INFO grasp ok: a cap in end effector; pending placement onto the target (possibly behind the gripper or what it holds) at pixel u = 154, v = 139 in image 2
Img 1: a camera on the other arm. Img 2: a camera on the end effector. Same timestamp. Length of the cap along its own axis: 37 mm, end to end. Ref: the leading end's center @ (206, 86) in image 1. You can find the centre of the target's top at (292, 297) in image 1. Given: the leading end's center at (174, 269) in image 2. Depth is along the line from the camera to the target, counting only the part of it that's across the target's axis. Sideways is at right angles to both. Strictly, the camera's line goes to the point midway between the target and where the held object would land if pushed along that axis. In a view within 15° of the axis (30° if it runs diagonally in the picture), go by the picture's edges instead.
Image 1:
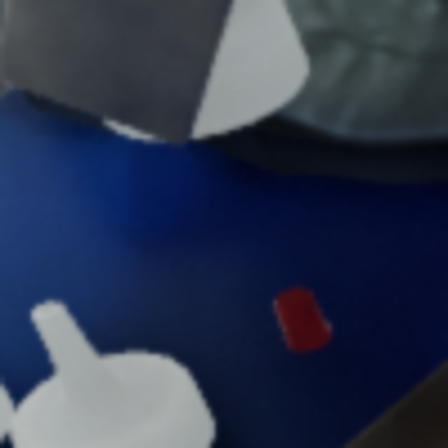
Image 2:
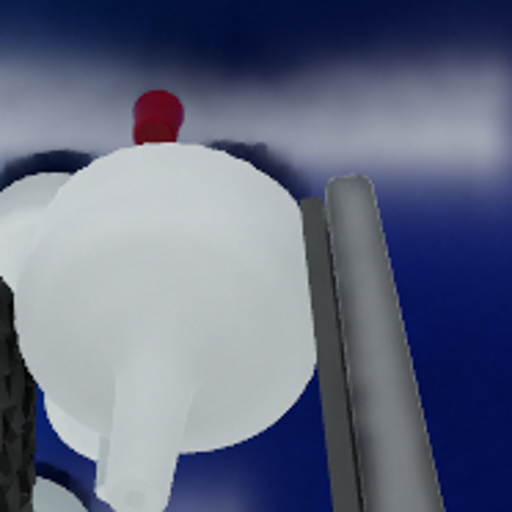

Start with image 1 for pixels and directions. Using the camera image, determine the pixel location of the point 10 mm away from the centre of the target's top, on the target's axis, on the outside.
(274, 255)

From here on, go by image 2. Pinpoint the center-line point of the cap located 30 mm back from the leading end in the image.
(145, 441)

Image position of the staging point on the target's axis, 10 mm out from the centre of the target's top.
(149, 169)

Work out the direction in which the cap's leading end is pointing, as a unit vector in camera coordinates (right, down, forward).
[0.15, -0.41, 0.90]

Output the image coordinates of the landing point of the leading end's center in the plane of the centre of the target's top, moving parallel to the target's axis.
(188, 120)

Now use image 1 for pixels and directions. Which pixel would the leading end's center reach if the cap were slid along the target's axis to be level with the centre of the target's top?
(287, 280)

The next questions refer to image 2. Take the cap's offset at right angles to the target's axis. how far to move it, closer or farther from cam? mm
farther, 4 mm

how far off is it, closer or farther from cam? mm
closer, 4 mm

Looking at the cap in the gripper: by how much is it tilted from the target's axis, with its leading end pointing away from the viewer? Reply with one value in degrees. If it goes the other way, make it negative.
+1

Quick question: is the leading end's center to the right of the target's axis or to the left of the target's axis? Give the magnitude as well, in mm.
right, 5 mm

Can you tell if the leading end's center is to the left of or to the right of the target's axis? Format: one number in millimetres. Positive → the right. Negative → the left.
+5
